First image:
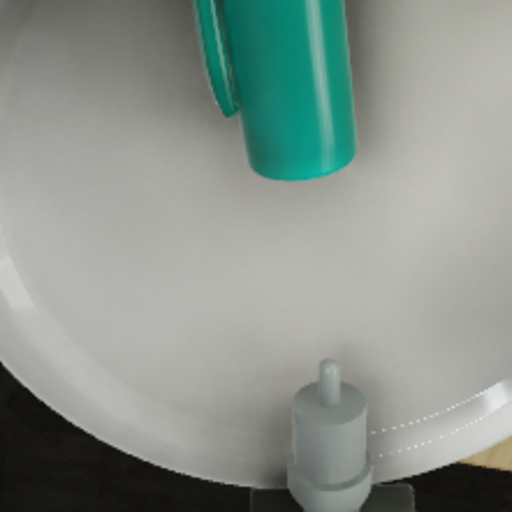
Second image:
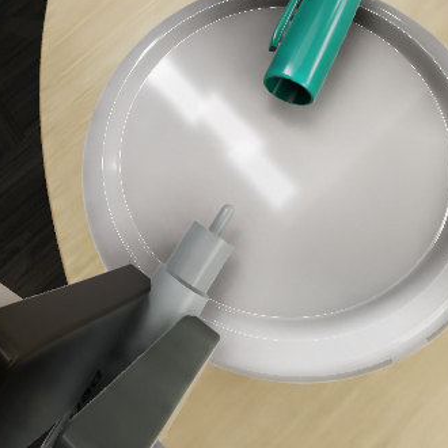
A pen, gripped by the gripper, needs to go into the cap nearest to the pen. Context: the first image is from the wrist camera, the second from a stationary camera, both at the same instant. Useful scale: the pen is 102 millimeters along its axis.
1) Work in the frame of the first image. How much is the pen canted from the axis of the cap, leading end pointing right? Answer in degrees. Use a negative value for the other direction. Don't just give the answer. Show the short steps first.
Leading end at (329, 359)
20 mm back along its center line: (330, 481)
If it were straight, that would be at (345, 479)
The difference has a component of 15.7 px left
At about 7.43 px/mm, that's 15.7 / 7.43 = 2.1 mm
Its back end leans asin(2.1 / 20) = 6° that way, so its leading end points right
Answer: 6
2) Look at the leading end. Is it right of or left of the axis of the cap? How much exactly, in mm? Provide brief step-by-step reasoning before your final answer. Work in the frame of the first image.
Leading end at (329, 359), cap at (302, 157)
Gap along the axis ≈ 28.2 mm
Pushed straight in, it lands at (301, 157)
Its miss has a component of 1.4 px left
Scale that way ≈ 8.94 px/mm
Offset = 1.4 / 8.94 = 0.2 mm
Answer: 0.2 mm left
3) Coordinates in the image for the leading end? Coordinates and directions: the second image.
(231, 205)
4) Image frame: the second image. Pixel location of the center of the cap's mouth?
(287, 90)
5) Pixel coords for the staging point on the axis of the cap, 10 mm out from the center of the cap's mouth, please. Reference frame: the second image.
(269, 129)
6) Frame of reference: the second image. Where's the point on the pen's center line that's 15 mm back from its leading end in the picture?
(190, 271)
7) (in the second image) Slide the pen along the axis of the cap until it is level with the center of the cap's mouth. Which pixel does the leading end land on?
(287, 90)
